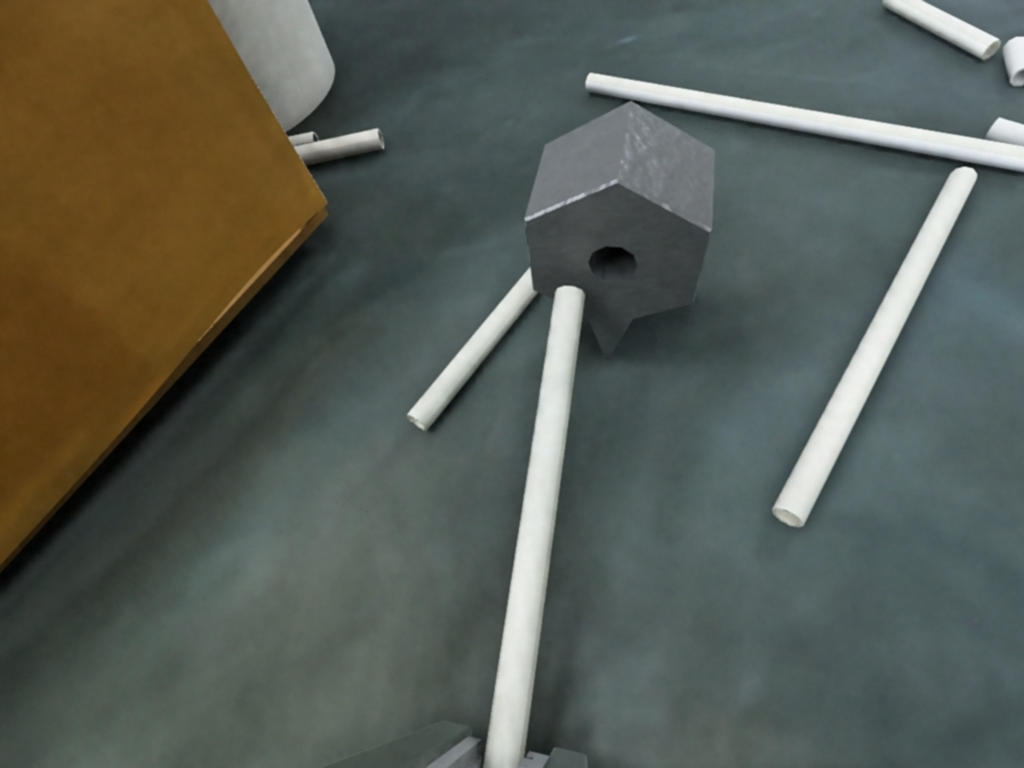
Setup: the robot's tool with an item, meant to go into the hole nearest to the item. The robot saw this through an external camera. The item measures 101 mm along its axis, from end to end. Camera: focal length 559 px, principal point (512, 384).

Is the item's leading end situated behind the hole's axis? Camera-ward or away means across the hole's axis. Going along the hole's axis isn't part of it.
Yes
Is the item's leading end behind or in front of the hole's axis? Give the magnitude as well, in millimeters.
4.6 mm behind
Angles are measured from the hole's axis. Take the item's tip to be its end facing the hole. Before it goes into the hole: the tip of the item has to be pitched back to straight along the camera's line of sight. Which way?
Away from the lens
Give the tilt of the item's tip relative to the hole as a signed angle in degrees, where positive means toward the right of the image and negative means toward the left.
-2.4°
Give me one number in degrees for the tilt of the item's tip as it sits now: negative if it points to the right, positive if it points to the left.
+2.4°
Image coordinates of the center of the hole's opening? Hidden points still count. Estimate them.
(612, 264)
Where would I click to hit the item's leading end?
(570, 293)
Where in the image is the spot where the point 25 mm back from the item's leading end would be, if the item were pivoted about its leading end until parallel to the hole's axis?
(545, 413)
